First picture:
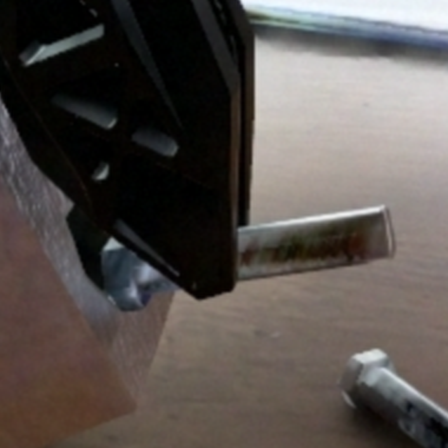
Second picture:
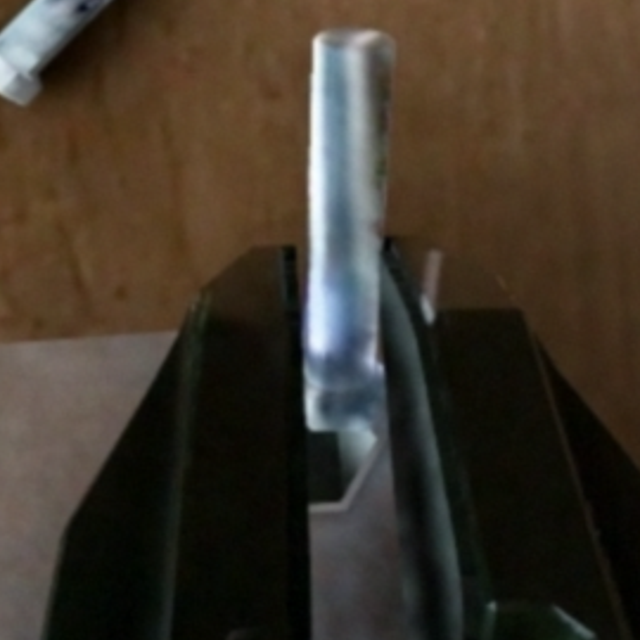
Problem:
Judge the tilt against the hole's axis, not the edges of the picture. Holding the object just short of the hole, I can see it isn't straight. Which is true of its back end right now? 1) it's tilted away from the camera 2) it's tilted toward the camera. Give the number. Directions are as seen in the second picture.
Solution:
1
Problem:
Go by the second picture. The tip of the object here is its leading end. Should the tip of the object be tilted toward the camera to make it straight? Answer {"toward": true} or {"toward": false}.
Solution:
{"toward": false}
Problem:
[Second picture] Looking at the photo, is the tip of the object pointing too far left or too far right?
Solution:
It's pointing too far left.
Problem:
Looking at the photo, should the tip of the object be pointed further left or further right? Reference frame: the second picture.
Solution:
It should be pointed further right.
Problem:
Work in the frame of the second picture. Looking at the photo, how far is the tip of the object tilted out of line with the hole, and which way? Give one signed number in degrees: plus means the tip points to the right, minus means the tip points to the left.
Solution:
-7°
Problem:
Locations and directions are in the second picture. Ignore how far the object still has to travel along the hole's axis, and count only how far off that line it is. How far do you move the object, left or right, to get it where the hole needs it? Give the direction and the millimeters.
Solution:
5 mm left
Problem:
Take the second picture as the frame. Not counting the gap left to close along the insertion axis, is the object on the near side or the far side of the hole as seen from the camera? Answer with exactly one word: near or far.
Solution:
far
